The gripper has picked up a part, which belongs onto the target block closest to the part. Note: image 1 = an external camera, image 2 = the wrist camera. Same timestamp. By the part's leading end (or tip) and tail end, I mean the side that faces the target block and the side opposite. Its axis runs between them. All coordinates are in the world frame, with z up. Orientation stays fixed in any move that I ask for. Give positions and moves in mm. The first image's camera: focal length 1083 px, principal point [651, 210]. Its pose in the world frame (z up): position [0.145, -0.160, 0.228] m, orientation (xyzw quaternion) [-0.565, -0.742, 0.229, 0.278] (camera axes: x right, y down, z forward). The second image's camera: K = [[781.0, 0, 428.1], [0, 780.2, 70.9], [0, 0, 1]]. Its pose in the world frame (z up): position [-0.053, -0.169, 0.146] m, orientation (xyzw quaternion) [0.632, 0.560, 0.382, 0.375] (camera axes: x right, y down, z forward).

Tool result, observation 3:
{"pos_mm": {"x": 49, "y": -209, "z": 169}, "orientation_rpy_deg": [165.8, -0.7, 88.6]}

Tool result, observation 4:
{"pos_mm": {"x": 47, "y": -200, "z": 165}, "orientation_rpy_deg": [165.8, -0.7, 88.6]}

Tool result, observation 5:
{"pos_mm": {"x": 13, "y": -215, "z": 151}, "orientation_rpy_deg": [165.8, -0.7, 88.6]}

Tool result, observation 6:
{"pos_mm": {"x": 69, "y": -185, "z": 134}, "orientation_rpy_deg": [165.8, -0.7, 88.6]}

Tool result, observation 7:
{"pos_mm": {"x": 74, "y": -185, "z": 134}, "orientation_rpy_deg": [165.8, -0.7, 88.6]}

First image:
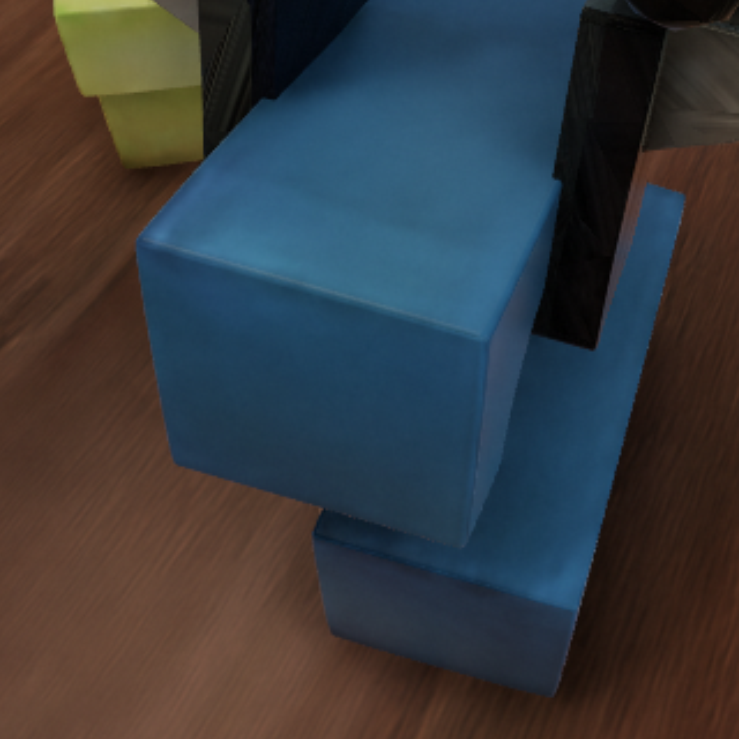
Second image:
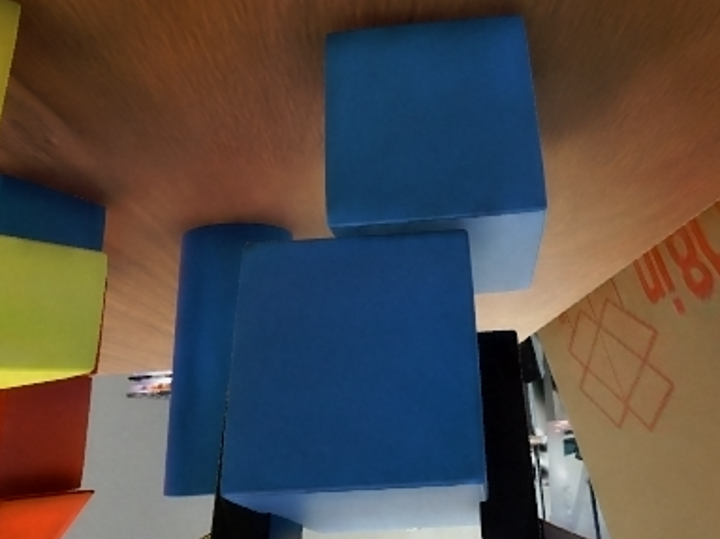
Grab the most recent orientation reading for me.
[165.8, -0.7, 88.6]
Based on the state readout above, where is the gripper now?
{"x": 74, "y": -185, "z": 134}
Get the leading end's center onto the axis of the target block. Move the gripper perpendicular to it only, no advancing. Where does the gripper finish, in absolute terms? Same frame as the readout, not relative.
{"x": 73, "y": -174, "z": 134}
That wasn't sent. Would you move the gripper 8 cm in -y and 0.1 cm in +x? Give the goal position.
{"x": 75, "y": -265, "z": 134}
